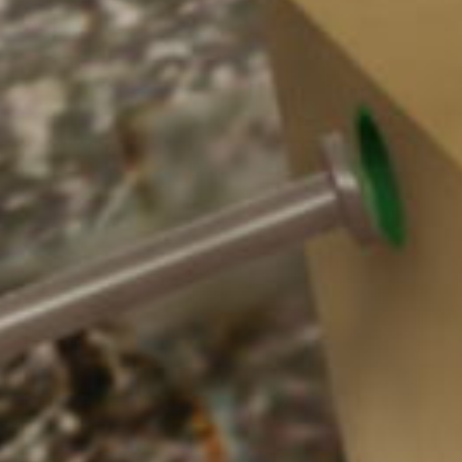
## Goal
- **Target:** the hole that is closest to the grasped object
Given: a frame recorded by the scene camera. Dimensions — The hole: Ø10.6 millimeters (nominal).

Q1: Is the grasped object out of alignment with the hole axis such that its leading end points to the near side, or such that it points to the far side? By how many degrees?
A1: near side, 11.6°
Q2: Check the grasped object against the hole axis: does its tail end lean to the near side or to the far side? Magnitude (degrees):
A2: far side, 11.6°
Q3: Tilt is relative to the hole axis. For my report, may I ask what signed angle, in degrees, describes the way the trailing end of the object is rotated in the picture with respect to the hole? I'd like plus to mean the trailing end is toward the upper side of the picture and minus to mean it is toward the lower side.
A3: -5.3°
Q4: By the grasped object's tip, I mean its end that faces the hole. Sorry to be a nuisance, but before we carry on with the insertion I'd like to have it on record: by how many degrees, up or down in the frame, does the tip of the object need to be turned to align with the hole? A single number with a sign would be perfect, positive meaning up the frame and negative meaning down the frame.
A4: -5.3°
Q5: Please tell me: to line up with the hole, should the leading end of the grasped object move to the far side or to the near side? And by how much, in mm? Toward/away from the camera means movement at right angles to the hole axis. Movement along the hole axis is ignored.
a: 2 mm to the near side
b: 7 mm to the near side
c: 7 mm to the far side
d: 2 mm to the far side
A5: d
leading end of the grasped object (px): x=371, y=184
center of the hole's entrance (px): x=379, y=176
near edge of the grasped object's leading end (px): x=372, y=185
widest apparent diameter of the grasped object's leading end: 119 px
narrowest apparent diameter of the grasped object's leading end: 0 px
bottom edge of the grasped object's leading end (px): x=393, y=241
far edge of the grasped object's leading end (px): x=371, y=183
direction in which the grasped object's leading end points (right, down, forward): [0.93, -0.35, 0.12]
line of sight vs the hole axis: 78.3°
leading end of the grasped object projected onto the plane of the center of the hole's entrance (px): x=386, y=180
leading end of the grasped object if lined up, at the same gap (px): x=364, y=180
